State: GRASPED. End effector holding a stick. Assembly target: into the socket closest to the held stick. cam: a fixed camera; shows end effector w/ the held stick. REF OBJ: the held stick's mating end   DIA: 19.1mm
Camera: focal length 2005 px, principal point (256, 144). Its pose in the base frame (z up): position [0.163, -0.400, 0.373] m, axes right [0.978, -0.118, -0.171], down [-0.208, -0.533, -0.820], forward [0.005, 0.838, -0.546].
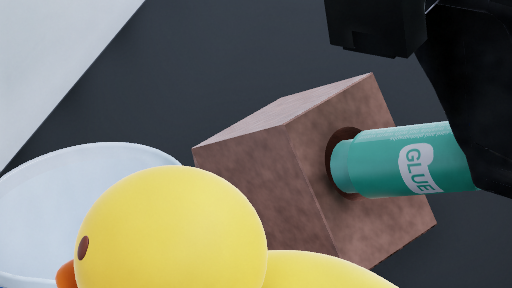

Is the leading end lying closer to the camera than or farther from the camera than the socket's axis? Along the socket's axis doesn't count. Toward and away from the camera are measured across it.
Closer
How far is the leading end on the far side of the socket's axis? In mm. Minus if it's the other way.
-8.1
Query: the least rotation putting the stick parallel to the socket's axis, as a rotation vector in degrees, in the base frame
[-4, -6, -2]
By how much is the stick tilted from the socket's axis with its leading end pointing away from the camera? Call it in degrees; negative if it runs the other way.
-5
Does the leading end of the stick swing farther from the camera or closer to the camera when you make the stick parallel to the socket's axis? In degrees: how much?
Farther, 5°
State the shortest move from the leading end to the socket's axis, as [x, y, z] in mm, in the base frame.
[6.2, 4.7, -2.5]
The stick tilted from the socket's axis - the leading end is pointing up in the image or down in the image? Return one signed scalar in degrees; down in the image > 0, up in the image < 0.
-6
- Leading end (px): (348, 166)
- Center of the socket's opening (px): (353, 163)
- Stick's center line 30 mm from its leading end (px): (430, 158)
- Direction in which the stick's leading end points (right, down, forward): [-0.71, 0.08, 0.70]
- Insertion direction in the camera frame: [-0.63, 0.16, 0.76]
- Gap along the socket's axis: 6.4 mm
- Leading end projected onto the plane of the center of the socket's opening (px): (333, 170)
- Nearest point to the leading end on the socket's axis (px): (368, 160)
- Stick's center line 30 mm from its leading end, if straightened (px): (422, 149)
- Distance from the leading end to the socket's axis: 8.2 mm
